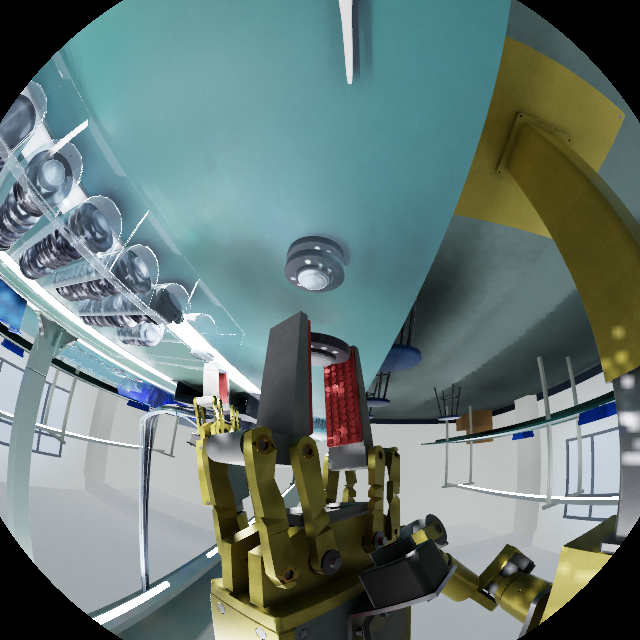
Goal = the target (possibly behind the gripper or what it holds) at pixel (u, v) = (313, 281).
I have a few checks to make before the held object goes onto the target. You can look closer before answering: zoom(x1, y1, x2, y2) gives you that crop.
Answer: zoom(240, 220, 390, 370)
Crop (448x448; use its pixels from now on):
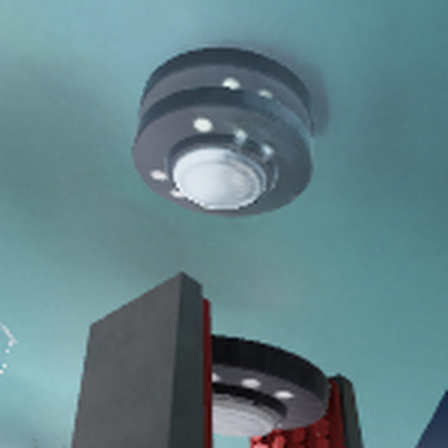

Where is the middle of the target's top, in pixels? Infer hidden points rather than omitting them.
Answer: (219, 185)

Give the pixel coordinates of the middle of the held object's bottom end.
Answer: (232, 373)

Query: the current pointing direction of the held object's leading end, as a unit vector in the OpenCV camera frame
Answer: [0.15, -0.89, 0.42]

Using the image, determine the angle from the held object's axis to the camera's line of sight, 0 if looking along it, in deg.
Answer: 70°

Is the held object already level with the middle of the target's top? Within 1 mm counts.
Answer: no

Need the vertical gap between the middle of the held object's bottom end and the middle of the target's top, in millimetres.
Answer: 35 mm

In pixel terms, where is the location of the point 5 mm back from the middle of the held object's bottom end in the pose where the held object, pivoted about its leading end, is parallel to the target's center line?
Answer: (230, 398)

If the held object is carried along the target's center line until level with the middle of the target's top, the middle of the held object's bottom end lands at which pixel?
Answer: (248, 218)

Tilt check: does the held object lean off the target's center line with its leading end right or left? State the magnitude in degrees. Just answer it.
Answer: right, 3°

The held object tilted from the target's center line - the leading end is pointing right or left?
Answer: right

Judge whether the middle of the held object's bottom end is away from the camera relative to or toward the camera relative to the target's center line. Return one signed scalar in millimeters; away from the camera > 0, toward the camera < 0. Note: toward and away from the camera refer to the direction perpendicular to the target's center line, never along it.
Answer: 10

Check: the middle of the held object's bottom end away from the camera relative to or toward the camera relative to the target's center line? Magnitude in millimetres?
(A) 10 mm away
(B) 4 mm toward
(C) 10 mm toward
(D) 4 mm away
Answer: A
